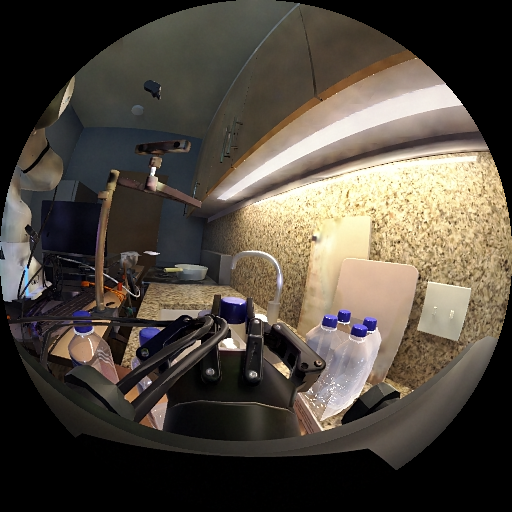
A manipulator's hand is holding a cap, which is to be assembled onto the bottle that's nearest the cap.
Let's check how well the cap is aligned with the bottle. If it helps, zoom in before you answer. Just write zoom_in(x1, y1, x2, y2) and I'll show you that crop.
zoom_in(170, 280, 280, 390)
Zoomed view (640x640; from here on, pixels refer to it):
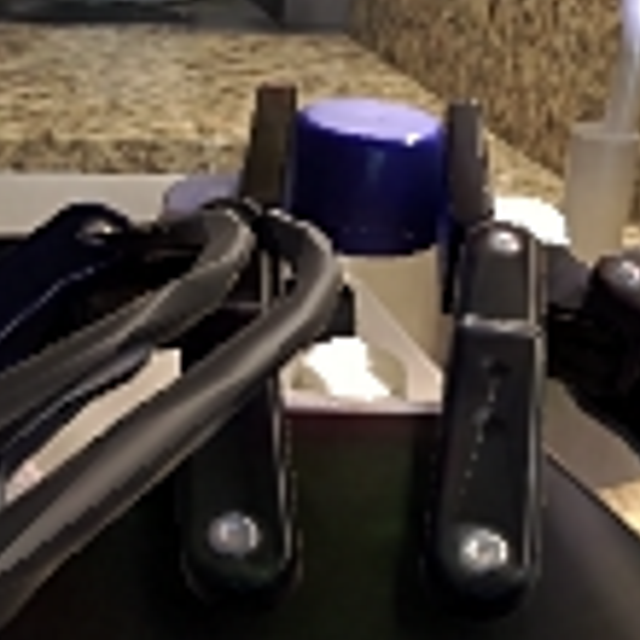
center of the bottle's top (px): x=350, y=367
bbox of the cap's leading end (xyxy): [281, 201, 440, 260]
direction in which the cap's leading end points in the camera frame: [-0.11, 0.99, -0.01]
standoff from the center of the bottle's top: 37.1 mm
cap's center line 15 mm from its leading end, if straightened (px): x=368, y=153
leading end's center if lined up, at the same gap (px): x=363, y=206
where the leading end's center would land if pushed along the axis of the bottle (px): x=348, y=396
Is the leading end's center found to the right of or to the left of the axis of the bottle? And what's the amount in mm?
0.1 mm left
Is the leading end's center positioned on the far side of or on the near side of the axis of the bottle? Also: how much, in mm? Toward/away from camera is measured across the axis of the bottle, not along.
Unclear from this view: probably between 16.0 mm to the near side and 5.0 mm to the near side. A closer look or another angle would help.
